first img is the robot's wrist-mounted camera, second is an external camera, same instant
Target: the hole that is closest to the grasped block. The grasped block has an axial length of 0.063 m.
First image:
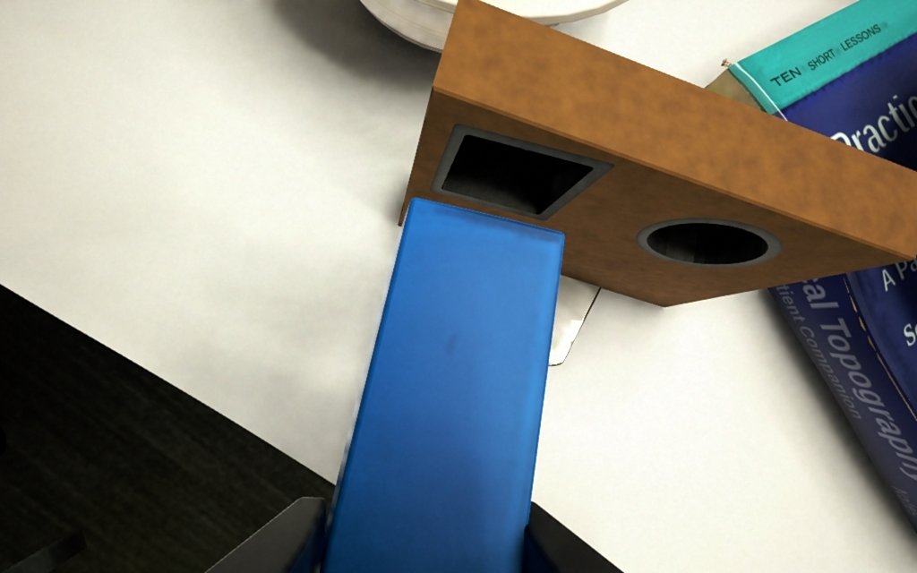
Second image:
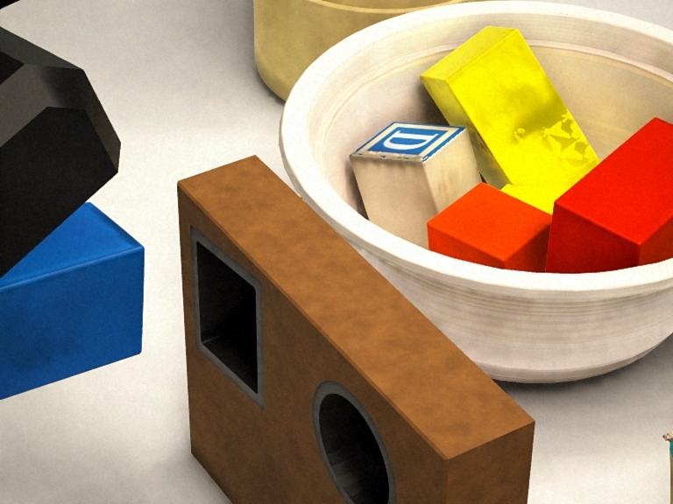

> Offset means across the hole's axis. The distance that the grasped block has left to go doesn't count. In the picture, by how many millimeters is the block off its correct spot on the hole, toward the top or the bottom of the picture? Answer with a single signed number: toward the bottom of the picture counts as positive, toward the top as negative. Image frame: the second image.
-19 mm
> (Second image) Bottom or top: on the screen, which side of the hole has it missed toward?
top
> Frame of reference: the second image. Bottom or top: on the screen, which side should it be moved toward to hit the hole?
bottom
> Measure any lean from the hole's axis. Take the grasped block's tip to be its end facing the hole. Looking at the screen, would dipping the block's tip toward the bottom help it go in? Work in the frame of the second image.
No
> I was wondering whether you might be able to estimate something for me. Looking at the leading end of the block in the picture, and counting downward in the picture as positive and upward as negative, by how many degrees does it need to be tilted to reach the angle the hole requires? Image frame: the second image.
-2°
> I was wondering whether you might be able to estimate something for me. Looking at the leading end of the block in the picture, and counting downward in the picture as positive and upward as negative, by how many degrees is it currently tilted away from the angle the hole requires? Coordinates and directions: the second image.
+2°
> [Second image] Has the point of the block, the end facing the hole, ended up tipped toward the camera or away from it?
Away from it
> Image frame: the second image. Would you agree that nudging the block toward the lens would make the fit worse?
Yes
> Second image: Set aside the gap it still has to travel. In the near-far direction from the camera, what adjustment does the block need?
Move it farther from the camera.
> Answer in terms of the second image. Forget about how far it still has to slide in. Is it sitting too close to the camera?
Yes
